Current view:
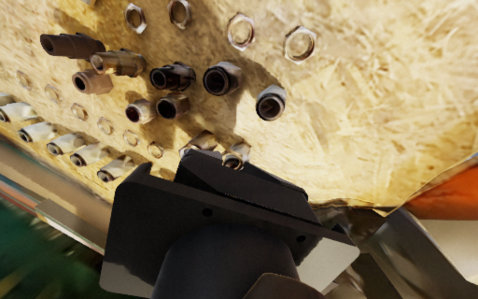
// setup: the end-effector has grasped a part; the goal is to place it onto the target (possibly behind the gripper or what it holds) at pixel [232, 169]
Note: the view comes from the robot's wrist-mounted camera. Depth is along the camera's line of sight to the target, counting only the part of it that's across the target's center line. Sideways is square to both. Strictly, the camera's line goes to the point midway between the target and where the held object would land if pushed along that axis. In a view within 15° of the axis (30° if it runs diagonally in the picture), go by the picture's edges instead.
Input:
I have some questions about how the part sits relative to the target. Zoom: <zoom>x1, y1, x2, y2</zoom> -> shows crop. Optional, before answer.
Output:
<zoom>180, 110, 280, 210</zoom>
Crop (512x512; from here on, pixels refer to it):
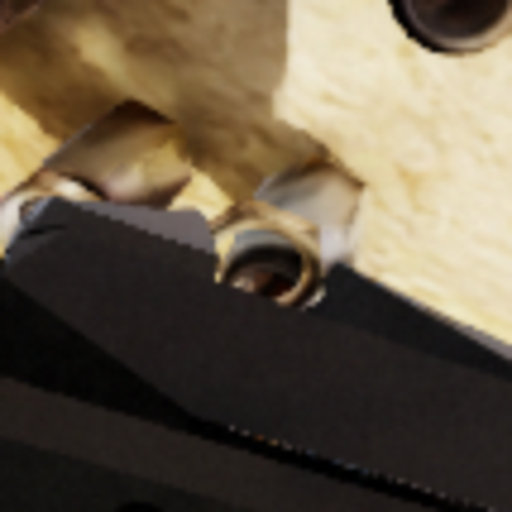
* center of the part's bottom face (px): (256, 261)
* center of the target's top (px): (266, 303)
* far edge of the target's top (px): (245, 338)
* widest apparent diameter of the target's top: 103 px
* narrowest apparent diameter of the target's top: 82 px
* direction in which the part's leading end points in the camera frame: [-0.01, -0.47, 0.88]
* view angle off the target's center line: 38.0°
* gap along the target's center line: 3.8 mm
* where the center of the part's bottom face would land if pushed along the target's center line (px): (262, 252)
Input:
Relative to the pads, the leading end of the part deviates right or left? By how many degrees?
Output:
Unclear from this view: probably between 19.0° left and 36.0° right. A closer look or another angle would help.
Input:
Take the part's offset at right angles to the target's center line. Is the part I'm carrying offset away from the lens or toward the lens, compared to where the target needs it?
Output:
It's offset toward the lens.
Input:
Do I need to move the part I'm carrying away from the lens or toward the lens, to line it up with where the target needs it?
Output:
I need to move it away from the lens.
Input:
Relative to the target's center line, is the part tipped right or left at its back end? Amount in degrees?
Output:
right, 14.6°
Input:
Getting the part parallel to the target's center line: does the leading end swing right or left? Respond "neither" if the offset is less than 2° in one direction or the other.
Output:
right
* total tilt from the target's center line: 15.9°
